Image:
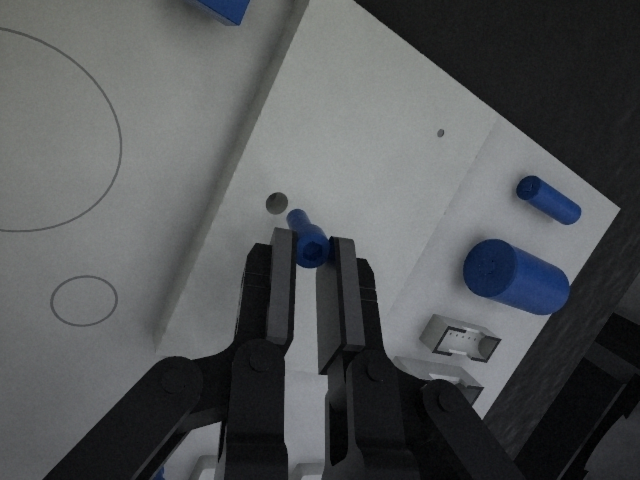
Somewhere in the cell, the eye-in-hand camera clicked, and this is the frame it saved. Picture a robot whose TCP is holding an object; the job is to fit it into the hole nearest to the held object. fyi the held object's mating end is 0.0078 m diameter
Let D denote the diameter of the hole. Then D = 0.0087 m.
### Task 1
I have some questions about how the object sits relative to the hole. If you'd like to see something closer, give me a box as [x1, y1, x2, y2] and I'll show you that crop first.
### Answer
[230, 150, 360, 280]
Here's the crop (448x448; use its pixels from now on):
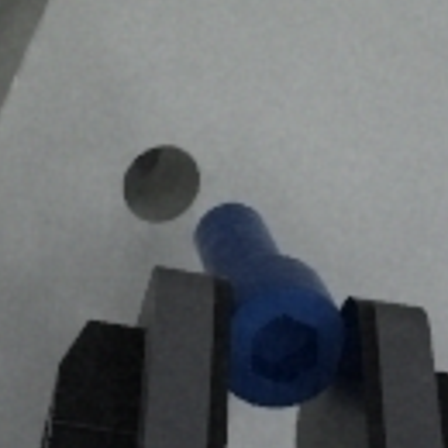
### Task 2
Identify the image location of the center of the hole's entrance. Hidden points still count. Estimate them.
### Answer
(162, 185)
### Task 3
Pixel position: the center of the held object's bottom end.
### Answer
(229, 235)
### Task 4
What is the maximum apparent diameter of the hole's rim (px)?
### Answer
79 px
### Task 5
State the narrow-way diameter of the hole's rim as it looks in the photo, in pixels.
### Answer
69 px
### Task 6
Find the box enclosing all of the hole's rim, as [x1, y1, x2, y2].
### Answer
[124, 147, 199, 222]
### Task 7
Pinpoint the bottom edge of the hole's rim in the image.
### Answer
(164, 221)
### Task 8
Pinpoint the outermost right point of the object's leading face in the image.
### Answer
(265, 231)
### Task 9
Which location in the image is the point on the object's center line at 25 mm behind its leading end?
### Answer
(279, 342)
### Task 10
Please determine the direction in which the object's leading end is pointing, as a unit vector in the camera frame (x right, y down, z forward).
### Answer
[-0.23, -0.43, 0.87]
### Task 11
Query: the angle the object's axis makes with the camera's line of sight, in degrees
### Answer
25°
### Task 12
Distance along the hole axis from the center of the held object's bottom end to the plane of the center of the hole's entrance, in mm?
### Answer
13 mm
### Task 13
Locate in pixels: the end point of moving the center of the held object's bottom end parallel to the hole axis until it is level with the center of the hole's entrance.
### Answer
(186, 194)
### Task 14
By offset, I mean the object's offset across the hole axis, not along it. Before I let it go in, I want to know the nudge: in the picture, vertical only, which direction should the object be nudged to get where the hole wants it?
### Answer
Up
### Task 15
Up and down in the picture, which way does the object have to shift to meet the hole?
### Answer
Up
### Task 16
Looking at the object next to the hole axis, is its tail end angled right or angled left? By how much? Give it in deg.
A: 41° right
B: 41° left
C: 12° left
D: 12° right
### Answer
C
